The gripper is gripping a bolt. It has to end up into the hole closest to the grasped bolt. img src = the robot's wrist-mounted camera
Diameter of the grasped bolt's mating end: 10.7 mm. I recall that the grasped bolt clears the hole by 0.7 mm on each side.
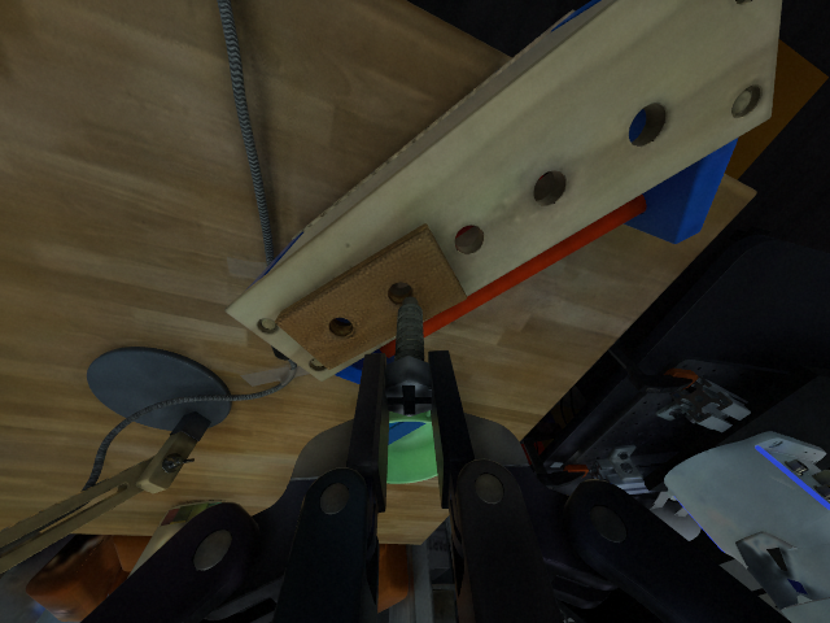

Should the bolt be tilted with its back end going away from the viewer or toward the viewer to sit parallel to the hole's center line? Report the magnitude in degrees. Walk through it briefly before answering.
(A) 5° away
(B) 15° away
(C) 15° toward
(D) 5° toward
Leading end at (410, 302)
50 mm back along its center line: (409, 397)
If it were straight, that would be at (419, 387)
The difference has a component of 9.3 px away from the viewer
At about 2.12 px/mm, that's 9.3 / 2.12 = 4.4 mm
Its back end leans asin(4.4 / 50) = 5° that way, so its leading end points toward the viewer
Answer: D

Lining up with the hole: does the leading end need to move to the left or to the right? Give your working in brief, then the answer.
Leading end at (410, 302), hole at (400, 294)
Gap along the axis ≈ 7.9 mm
Pushed straight in, it lands at (409, 294)
Its miss has a component of 8.7 px to the right
Scale that way ≈ 2.06 px/mm
Offset = 8.7 / 2.06 = 4.2 mm
Answer: Left

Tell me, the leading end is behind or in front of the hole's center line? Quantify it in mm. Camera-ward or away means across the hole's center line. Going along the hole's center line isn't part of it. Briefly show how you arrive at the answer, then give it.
Leading end at (410, 302), hole at (400, 294)
Gap along the axis ≈ 7.9 mm
Pushed straight in, it lands at (409, 294)
Its miss has a component of 0.7 px away from the viewer
Scale that way ≈ 1.79 px/mm
Offset = 0.7 / 1.79 = 0.4 mm
Answer: Behind, 0.4 mm
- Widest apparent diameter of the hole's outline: 25 px
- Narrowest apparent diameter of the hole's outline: 22 px
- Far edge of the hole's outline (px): (401, 304)
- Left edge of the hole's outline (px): (387, 295)
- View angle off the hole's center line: 30°
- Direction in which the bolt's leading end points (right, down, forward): [-0.01, -0.63, 0.78]
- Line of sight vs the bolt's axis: 37°
